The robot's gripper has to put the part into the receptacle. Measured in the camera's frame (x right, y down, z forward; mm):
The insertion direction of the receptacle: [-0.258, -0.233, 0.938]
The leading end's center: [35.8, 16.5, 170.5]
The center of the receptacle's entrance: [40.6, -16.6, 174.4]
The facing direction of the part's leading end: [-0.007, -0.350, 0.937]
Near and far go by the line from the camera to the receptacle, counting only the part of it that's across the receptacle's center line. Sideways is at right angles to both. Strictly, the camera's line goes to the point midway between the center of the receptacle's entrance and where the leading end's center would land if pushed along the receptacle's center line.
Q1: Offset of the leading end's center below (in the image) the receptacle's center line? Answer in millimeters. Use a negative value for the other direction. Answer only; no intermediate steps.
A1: 31.2
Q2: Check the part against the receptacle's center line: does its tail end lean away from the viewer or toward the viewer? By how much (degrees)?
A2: 10.0° toward
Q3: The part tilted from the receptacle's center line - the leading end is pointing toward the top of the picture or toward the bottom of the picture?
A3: Up
